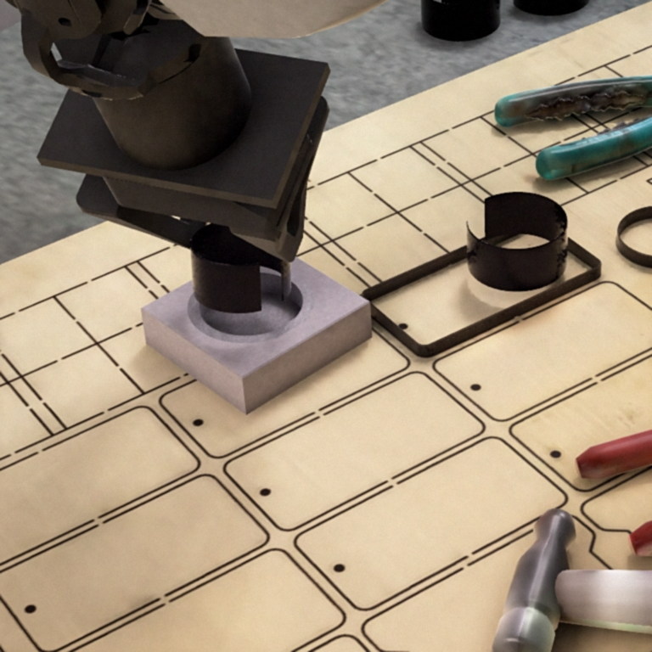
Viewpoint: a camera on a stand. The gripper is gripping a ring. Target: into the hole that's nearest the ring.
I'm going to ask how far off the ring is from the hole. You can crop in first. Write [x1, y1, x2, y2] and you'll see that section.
[190, 180, 390, 380]
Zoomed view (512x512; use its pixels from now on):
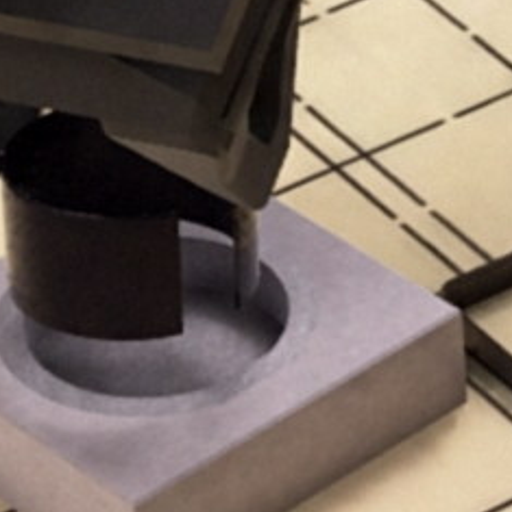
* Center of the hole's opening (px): [156, 315]
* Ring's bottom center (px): [133, 276]
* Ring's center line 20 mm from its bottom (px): [128, 175]
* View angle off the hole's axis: 53°
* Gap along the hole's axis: 10.0 mm
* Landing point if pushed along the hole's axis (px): [138, 322]
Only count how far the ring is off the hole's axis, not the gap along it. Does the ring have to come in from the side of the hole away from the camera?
No
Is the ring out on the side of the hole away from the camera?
No
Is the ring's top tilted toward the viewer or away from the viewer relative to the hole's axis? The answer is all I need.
Away
